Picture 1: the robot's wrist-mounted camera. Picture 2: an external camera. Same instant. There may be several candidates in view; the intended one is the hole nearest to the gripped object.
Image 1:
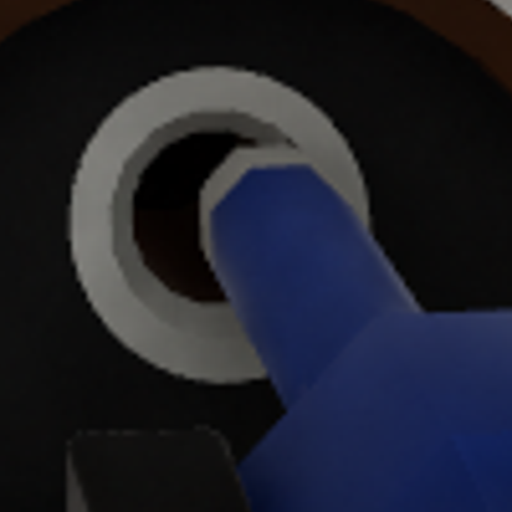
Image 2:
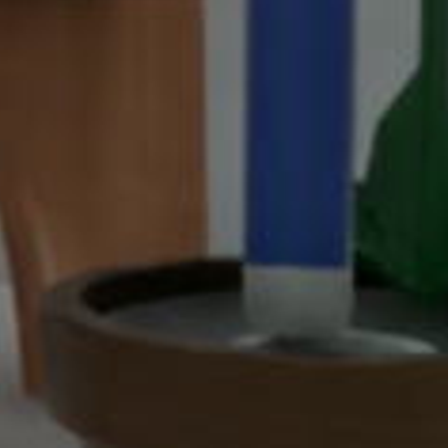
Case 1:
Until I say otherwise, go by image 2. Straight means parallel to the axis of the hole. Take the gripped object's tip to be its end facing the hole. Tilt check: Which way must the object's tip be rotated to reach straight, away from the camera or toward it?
The tip must be rotated 7° away from the camera.
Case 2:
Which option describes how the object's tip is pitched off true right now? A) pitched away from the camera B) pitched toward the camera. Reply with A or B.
B
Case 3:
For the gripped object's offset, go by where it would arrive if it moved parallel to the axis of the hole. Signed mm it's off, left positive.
3.3 mm
